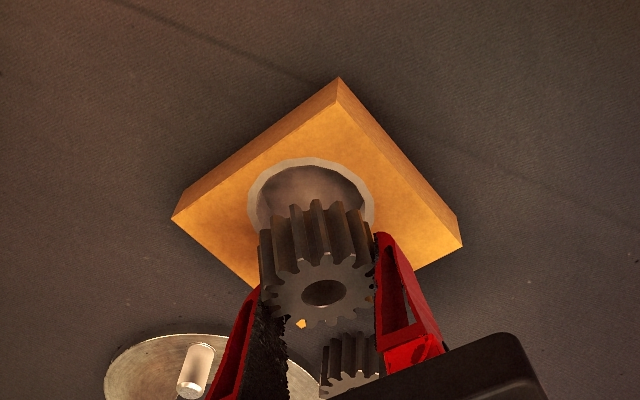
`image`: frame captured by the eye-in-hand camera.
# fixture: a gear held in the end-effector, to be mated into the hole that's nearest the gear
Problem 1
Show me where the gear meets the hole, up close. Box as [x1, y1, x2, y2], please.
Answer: [200, 90, 430, 320]
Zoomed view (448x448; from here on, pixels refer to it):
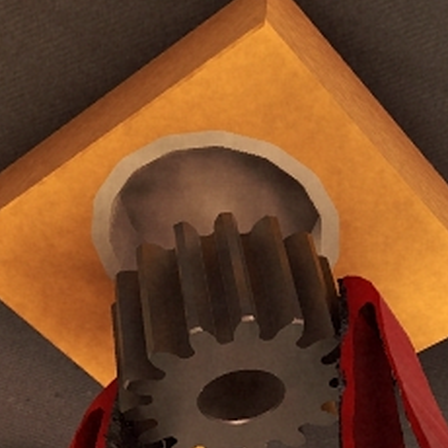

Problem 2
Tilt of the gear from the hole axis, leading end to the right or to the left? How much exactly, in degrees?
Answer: Left, 13°

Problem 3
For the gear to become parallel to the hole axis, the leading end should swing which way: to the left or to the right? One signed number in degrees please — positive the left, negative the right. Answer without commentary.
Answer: -13

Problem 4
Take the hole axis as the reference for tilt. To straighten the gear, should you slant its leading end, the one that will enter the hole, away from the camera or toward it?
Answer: away
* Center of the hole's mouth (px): (215, 237)
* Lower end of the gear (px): (221, 290)
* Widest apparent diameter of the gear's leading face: 221 px
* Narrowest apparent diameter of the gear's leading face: 145 px
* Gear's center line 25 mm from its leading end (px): (241, 396)
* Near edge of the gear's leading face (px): (235, 210)
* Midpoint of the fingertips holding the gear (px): (233, 327)
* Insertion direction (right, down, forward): [0.07, -0.59, 0.80]
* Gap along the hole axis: 16.7 mm
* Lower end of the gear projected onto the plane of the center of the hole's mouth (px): (227, 237)
